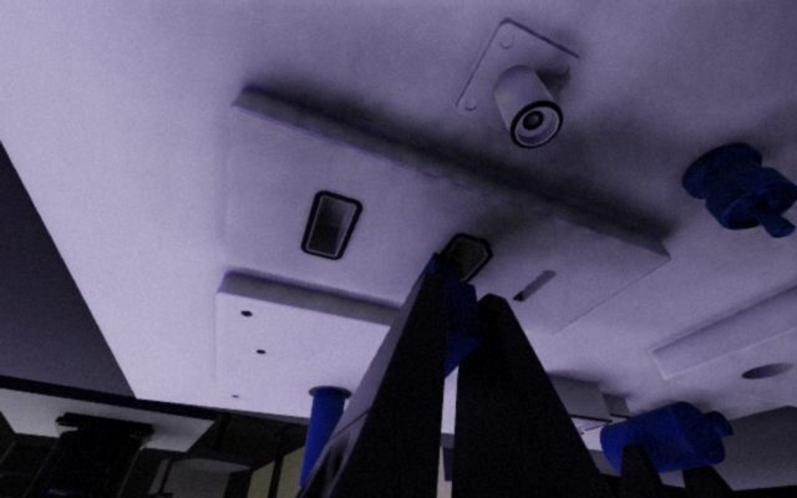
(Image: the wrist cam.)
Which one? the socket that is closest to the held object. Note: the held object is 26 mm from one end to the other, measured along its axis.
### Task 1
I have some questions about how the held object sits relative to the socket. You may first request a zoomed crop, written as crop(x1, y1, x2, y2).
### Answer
crop(340, 180, 510, 350)
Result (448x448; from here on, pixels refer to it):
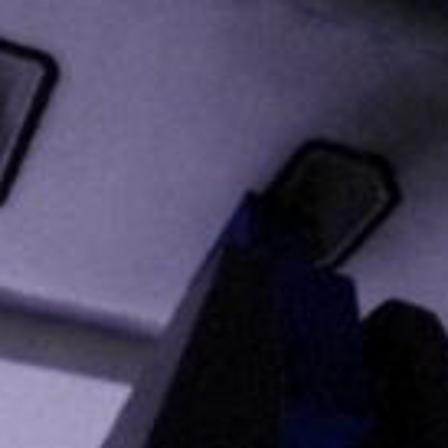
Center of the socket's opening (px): [313, 221]
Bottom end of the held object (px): [248, 253]
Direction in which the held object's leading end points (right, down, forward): [0.06, -0.66, 0.75]
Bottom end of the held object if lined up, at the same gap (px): [315, 230]
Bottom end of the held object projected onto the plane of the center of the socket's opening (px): [247, 244]
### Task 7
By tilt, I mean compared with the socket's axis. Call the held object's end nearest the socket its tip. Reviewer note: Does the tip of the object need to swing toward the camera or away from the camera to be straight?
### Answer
The tip needs to swing 8° toward the camera.
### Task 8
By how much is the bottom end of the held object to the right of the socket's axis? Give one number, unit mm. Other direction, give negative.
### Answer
-7
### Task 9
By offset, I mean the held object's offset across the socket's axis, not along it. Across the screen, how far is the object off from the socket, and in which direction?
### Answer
7 mm to the left
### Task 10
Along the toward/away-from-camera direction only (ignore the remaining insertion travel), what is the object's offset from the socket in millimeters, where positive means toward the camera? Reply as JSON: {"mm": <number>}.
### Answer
{"mm": -3}
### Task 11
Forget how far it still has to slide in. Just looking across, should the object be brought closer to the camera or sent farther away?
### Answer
closer
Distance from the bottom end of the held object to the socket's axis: 8 mm
